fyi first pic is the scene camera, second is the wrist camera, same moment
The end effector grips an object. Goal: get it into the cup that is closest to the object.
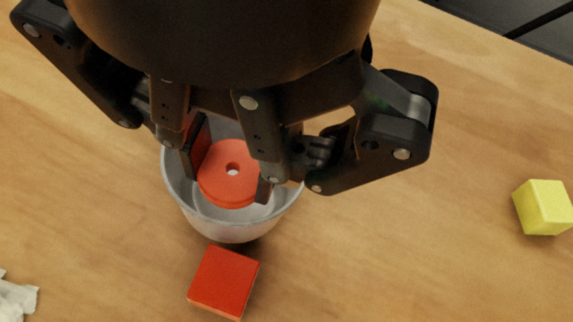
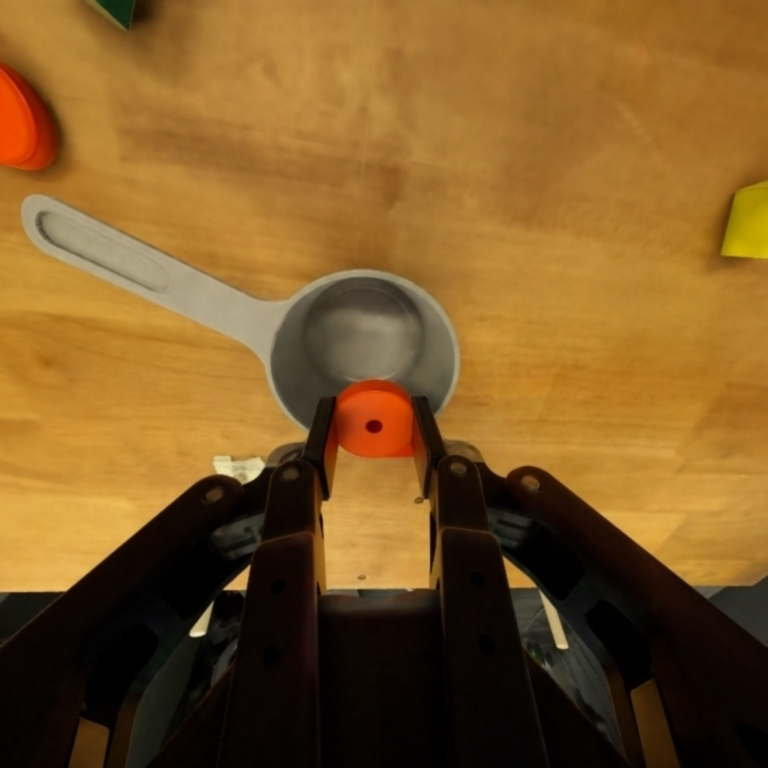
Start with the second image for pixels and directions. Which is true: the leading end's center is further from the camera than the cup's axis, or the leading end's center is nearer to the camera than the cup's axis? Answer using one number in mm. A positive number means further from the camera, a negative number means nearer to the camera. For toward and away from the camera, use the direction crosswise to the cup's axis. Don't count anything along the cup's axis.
17.1

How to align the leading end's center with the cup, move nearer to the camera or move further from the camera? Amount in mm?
Nearer, 17.1 mm

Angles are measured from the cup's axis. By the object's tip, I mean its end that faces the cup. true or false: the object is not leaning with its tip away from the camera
true

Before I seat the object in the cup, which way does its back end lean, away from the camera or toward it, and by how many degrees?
Away from the camera, by 4 degrees.
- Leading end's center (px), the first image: [233, 177]
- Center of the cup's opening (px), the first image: [237, 154]
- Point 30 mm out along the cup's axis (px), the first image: [239, 126]
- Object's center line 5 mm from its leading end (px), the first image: [232, 173]
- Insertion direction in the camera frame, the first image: [-0.15, 0.47, 0.87]
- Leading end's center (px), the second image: [374, 413]
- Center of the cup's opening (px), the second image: [365, 374]
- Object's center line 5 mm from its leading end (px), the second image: [374, 420]
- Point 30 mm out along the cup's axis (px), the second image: [365, 411]
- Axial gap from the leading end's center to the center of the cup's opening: 6.1 mm
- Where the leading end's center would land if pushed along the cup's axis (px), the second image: [374, 406]
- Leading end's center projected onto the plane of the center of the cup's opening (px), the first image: [232, 181]

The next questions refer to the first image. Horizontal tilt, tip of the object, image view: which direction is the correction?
Left

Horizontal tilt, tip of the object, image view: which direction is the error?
Right
